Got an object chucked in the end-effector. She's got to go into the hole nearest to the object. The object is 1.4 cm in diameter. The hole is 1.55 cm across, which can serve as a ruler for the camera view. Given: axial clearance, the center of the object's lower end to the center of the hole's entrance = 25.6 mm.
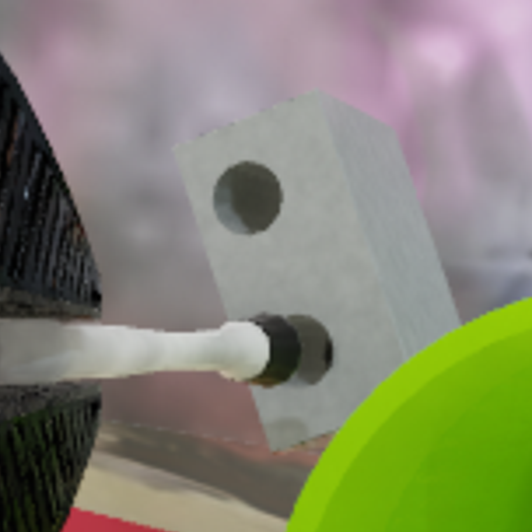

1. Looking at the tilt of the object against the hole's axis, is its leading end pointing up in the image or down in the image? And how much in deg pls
1° up
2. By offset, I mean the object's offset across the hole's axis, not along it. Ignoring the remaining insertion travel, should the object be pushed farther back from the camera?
Yes.
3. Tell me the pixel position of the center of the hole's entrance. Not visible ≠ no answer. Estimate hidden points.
(297, 351)
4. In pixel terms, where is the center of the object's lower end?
(268, 350)
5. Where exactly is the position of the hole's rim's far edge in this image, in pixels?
(262, 350)
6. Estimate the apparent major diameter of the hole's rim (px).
76
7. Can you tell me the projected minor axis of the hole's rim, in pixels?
70
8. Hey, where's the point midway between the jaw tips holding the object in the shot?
(69, 351)
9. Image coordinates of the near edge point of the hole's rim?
(333, 353)
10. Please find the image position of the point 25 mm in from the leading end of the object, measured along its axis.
(213, 350)
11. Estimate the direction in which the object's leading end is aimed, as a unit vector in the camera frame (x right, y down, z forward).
[0.18, 0.00, 0.98]
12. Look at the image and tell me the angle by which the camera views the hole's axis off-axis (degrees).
22
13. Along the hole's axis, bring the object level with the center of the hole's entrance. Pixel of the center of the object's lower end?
(318, 352)
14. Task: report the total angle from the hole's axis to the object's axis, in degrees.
1
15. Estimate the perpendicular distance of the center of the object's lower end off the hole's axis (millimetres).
4
